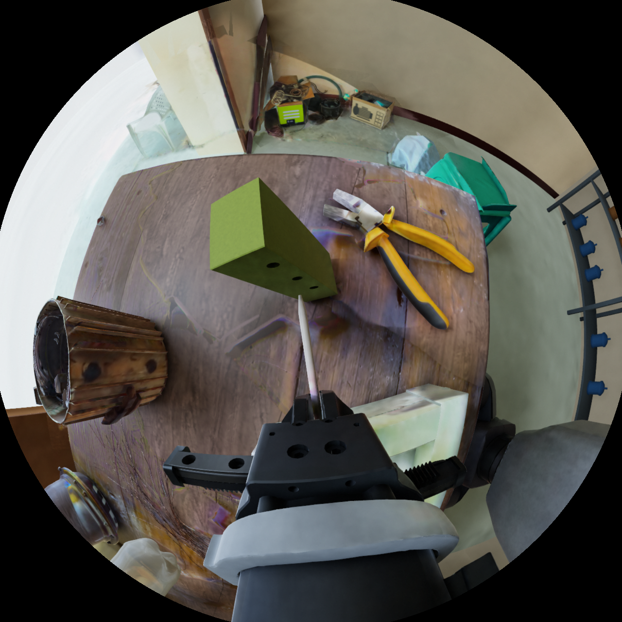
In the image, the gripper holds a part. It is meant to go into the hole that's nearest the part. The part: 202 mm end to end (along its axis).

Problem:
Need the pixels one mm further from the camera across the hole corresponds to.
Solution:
0.4
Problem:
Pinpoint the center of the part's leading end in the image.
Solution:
(299, 295)
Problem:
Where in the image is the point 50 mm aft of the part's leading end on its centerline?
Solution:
(311, 367)
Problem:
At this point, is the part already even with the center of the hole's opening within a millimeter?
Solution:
no
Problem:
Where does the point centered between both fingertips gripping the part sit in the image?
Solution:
(315, 394)
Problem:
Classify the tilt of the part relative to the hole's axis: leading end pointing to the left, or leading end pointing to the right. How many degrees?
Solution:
right, 1°
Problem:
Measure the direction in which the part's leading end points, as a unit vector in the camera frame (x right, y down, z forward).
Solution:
[-0.16, -0.96, 0.24]
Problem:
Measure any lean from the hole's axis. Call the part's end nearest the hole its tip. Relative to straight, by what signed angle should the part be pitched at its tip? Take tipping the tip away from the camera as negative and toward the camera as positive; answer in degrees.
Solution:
+4°
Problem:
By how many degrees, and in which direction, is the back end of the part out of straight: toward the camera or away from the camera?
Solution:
4°, toward the camera
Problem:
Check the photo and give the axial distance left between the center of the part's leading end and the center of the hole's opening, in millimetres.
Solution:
11.9 mm
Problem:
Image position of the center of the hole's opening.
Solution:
(297, 278)
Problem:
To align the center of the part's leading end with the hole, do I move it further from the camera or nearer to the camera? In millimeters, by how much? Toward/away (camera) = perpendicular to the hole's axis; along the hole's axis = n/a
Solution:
Unclear from this view: somewhere between 5.0 mm nearer and 5.0 mm further. A closer look or another angle would help.
